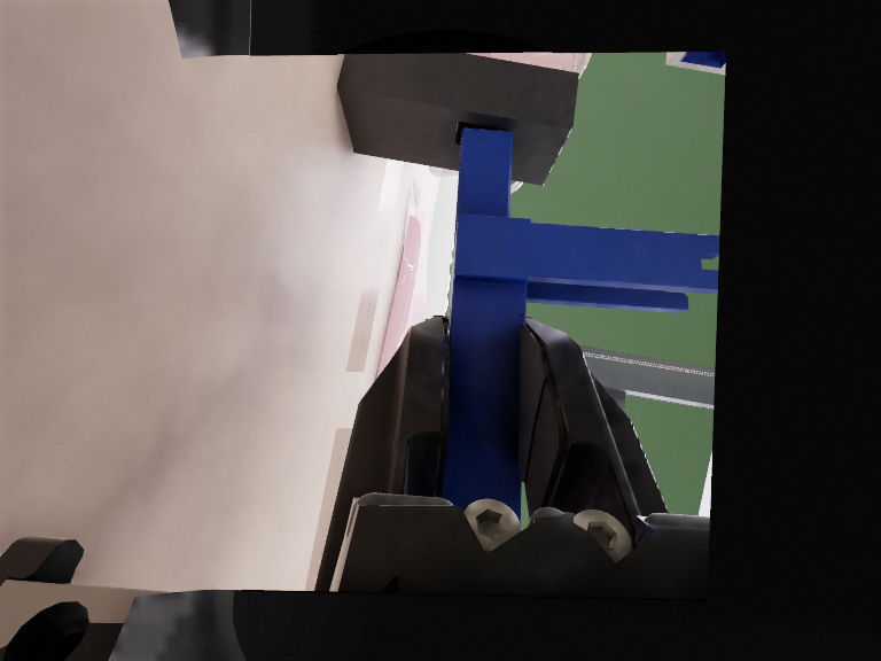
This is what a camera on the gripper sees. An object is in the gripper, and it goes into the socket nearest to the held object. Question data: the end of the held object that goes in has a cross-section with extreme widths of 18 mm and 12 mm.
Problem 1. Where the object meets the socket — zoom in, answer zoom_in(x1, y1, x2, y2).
zoom_in(310, 50, 590, 330)
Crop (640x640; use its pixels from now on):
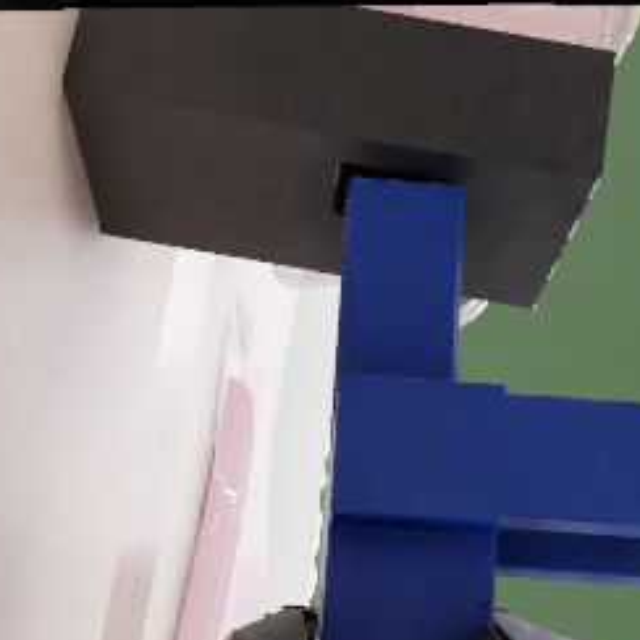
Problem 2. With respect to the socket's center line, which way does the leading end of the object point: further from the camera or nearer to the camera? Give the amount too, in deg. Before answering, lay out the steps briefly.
If it were straight, the object would be seen about 53° from end-on
It's seen about 53° from end-on
Its back end leans 53 - 53 = 0°
So: 0°
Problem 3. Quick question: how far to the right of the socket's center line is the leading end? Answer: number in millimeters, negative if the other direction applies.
1.8
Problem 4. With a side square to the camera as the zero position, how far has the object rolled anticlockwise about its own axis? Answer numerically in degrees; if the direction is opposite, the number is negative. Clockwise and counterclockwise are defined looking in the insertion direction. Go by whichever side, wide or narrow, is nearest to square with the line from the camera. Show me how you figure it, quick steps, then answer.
Across its leading end, its midline runs from (346,198) to (459,206)
Square to the camera, that would run from (346,201) to (460,203)
So it's rolled about 4° clockwise
So: -4
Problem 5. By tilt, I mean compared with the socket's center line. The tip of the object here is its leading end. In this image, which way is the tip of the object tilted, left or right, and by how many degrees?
Left, 6 degrees
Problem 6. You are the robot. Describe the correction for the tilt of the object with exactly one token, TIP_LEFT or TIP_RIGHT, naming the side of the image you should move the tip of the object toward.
TIP_RIGHT
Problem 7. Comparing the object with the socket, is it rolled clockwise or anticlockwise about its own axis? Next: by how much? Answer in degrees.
2° anticlockwise
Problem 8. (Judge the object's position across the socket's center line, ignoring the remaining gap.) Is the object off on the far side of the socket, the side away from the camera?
No
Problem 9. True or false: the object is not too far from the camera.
True
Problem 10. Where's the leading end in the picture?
(402,202)
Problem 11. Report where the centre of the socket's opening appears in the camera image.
(392,198)
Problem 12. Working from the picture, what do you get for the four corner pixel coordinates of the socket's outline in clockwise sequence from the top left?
(337,161), (458,182), (443,233), (331,214)
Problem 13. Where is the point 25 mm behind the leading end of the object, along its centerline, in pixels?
(395,344)
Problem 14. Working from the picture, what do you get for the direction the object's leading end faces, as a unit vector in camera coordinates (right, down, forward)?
[0.07, -0.97, 0.23]
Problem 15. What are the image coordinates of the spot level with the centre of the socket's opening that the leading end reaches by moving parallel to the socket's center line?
(406,183)
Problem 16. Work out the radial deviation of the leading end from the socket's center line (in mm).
4.5
